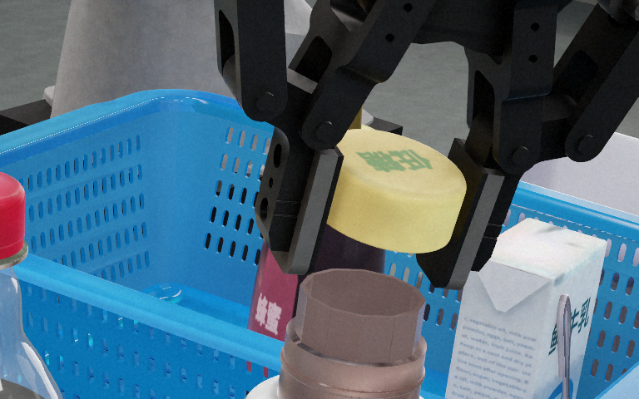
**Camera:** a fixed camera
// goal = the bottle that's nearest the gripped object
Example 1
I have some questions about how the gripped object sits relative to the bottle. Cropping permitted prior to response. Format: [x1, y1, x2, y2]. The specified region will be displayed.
[240, 130, 500, 390]
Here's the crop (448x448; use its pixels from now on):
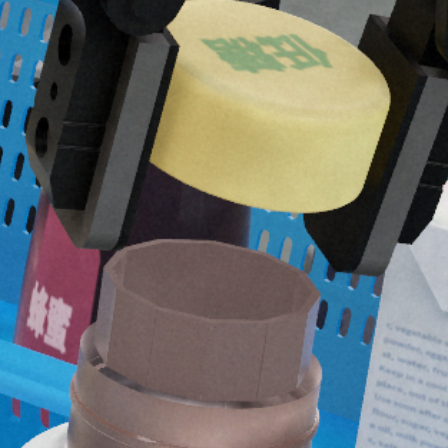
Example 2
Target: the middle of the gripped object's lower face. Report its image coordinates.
(240, 148)
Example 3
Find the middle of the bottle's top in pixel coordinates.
(212, 280)
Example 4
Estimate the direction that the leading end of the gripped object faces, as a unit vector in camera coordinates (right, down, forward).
[-0.27, 0.87, 0.41]
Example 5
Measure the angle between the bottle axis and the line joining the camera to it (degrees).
68 degrees
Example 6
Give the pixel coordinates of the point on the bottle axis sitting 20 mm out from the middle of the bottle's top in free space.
(229, 163)
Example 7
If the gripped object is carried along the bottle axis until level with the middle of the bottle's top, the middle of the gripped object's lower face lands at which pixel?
(221, 275)
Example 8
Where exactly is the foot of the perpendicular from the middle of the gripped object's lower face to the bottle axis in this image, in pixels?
(231, 152)
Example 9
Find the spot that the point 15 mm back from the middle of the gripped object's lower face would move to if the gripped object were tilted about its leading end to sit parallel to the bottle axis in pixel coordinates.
(253, 58)
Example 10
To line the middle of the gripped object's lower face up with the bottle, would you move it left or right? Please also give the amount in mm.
left, 1.3 mm
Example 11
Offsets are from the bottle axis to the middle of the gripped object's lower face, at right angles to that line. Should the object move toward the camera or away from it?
toward
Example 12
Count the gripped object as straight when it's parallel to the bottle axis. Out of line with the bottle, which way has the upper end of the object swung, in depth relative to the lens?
Toward the lens
